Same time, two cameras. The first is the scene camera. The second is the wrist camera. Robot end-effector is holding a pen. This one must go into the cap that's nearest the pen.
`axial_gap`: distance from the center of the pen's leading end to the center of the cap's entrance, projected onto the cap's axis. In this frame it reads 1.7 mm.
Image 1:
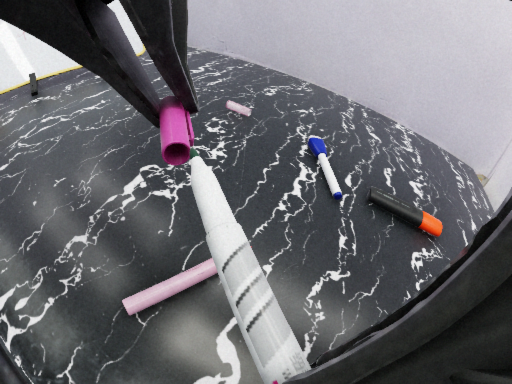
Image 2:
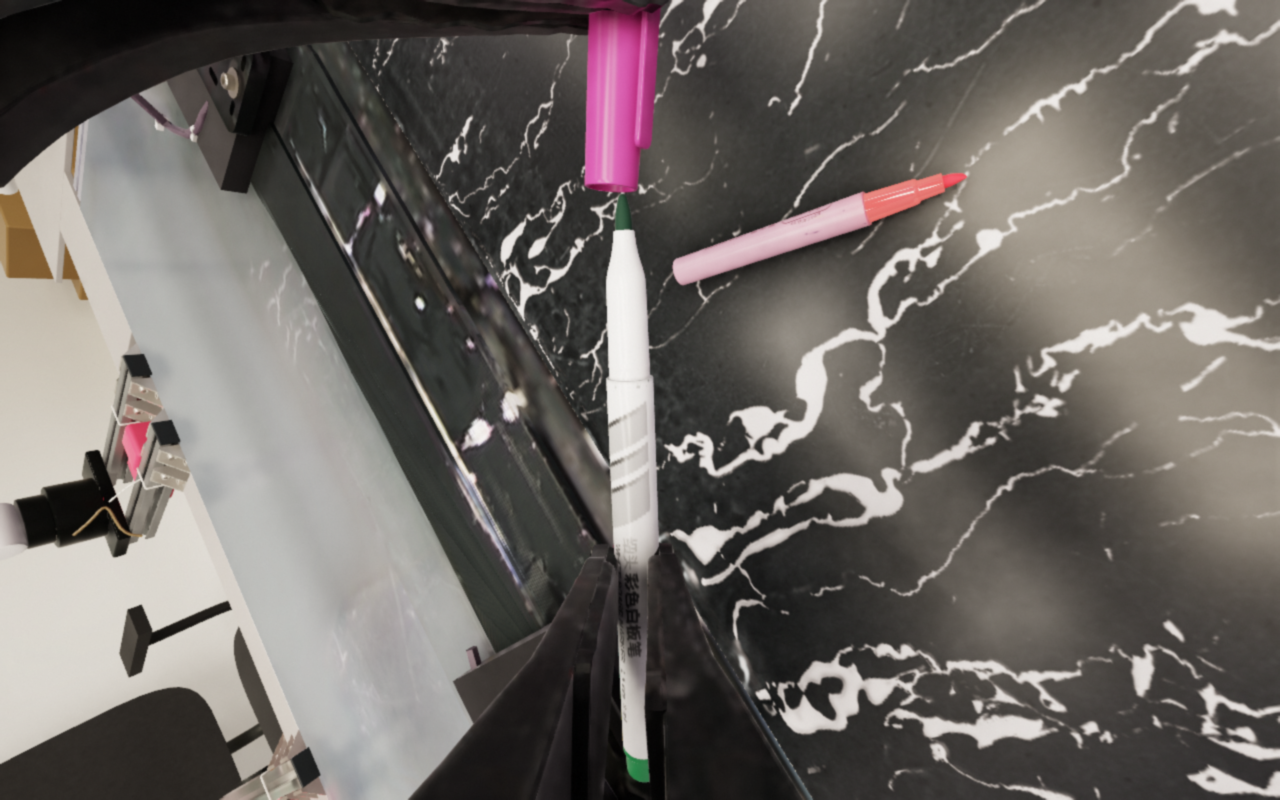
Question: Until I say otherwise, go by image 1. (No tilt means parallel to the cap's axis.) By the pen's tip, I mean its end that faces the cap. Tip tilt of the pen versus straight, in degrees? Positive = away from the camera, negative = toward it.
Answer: -3°
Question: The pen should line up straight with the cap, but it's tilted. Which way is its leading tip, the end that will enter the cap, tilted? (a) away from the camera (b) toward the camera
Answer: b
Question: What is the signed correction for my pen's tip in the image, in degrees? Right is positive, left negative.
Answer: 5°
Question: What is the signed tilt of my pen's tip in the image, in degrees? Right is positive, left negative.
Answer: -5°
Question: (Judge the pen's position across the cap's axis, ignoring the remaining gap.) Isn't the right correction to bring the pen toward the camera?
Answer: No
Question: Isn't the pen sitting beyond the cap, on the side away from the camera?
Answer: No
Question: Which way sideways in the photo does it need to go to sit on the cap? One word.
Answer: left
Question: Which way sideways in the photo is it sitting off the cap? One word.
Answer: right
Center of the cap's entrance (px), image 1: (176, 154)
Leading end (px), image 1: (191, 148)
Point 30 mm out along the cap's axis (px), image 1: (186, 218)
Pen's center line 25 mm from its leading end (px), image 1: (211, 201)
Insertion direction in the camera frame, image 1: [-0.31, -0.70, 0.64]
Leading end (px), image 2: (622, 193)
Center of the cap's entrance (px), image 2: (611, 188)
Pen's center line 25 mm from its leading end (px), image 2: (627, 323)
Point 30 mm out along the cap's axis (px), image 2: (604, 335)
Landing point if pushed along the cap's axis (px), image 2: (622, 184)
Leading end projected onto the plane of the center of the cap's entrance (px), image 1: (191, 145)
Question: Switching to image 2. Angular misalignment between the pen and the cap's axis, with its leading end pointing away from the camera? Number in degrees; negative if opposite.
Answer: +1
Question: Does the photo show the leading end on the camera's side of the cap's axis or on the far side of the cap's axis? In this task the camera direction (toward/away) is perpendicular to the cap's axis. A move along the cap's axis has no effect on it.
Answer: Camera's side
